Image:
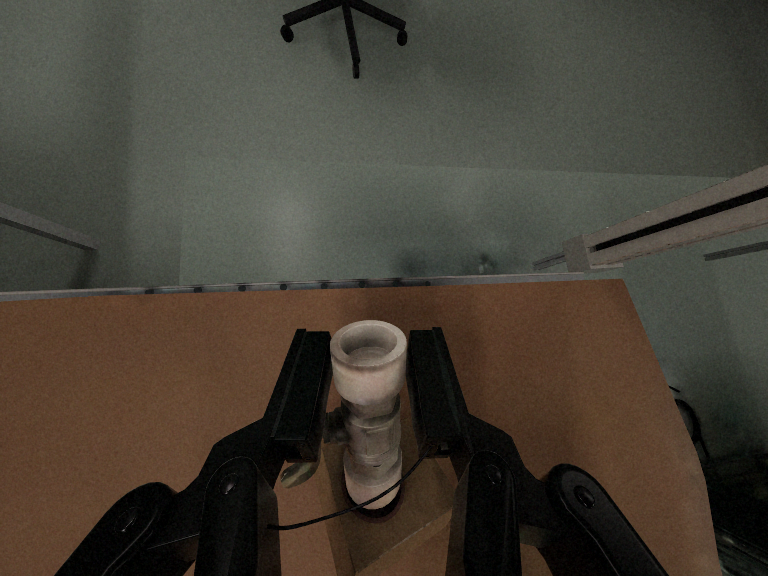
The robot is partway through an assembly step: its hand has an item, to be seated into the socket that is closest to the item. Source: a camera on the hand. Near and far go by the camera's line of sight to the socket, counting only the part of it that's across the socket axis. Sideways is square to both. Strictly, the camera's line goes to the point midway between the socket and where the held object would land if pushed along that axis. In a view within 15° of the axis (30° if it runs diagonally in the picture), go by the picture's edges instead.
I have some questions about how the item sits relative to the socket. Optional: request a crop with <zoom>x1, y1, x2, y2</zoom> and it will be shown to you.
<zoom>250, 290, 520, 560</zoom>
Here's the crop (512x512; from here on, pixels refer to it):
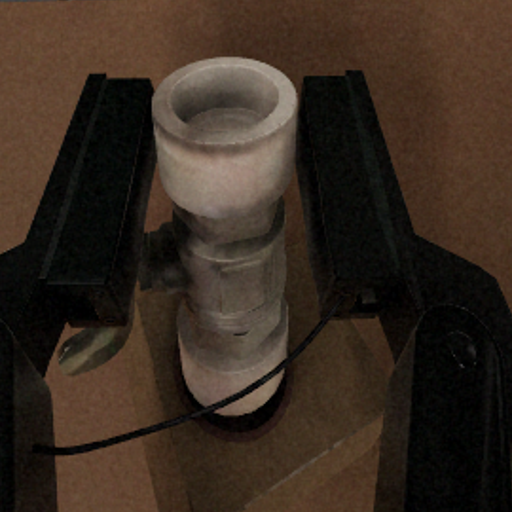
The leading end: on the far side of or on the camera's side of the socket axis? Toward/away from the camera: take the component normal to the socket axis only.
camera's side
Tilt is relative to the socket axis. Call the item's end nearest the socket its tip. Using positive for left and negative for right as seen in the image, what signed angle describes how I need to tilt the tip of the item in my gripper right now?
13°
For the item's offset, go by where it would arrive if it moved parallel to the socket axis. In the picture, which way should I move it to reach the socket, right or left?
right
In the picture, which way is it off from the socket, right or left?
left
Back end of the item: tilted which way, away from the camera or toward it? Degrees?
Toward the camera, 6°
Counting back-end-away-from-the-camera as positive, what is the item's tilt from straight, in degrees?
-6 degrees
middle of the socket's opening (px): [234, 362]
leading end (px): [234, 351]
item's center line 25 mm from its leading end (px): [232, 301]
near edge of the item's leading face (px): [211, 412]
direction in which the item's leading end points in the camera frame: [0.00, 0.92, 0.40]
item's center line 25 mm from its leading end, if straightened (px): [253, 301]
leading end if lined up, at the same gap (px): [239, 350]
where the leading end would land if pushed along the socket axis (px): [229, 362]
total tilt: 15°
